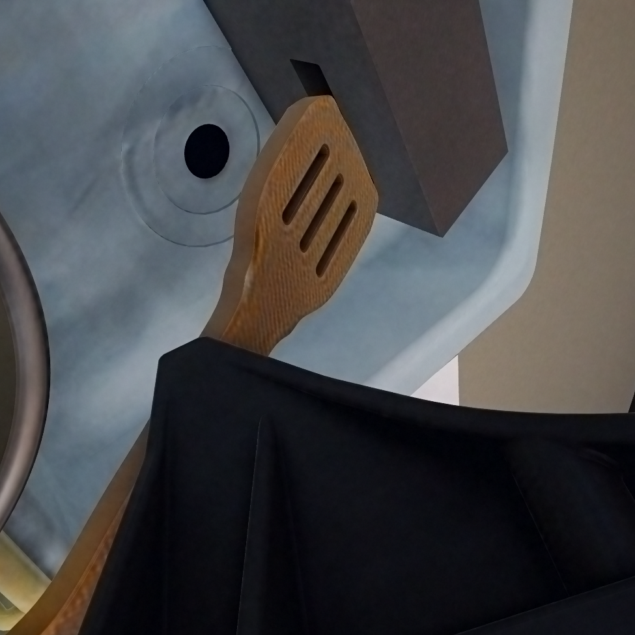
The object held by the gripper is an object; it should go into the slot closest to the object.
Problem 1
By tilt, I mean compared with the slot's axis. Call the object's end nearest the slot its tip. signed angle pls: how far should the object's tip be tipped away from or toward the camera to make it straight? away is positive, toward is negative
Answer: -15.9°
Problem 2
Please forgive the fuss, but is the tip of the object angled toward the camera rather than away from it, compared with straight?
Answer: No
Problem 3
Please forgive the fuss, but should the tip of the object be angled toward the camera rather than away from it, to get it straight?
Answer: Yes
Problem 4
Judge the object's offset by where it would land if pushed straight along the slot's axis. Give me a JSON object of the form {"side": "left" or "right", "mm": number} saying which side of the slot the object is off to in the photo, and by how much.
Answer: {"side": "right", "mm": 7.0}
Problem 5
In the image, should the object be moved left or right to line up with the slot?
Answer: Left
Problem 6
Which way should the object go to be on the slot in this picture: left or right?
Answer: left
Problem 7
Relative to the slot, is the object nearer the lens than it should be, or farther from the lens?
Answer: Nearer
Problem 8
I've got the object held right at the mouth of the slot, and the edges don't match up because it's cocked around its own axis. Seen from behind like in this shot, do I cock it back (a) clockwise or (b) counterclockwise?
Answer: a
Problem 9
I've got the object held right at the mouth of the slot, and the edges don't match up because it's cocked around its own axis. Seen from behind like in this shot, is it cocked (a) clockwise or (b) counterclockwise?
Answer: b
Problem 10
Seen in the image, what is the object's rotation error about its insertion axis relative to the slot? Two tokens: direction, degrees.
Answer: anticlockwise 3.8
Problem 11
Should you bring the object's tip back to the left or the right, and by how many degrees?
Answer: The right, 7.4°
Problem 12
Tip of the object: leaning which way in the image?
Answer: Left
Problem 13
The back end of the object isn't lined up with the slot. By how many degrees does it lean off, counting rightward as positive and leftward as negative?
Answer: +7.4°
